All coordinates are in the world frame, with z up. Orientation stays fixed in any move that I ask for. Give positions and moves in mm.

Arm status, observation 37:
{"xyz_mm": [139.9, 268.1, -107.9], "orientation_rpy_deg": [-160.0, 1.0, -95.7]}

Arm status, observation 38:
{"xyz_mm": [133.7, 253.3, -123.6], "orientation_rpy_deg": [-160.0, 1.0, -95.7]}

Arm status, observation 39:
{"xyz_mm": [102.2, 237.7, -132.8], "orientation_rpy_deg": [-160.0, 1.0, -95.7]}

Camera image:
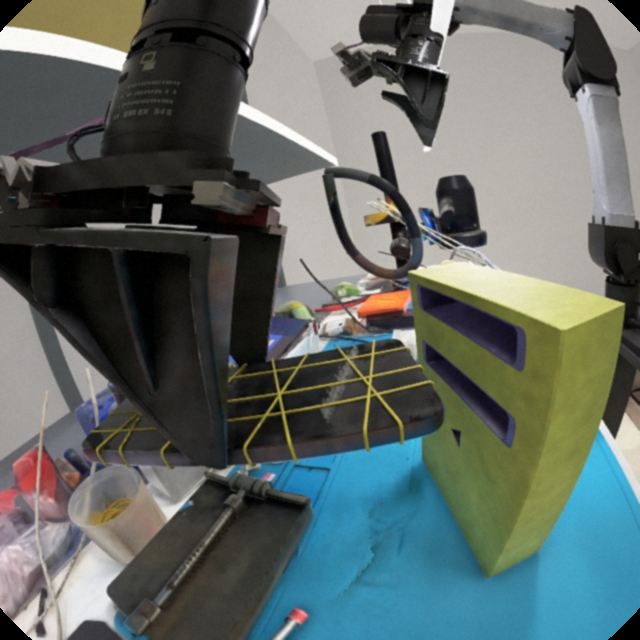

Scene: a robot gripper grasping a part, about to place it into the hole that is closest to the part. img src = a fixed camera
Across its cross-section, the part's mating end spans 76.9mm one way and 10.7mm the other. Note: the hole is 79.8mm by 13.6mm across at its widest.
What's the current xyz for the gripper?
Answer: [102.2, 237.7, -132.8]
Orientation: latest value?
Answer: [-160.0, 1.0, -95.7]
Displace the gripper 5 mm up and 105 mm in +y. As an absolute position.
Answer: [102.2, 342.7, -127.8]
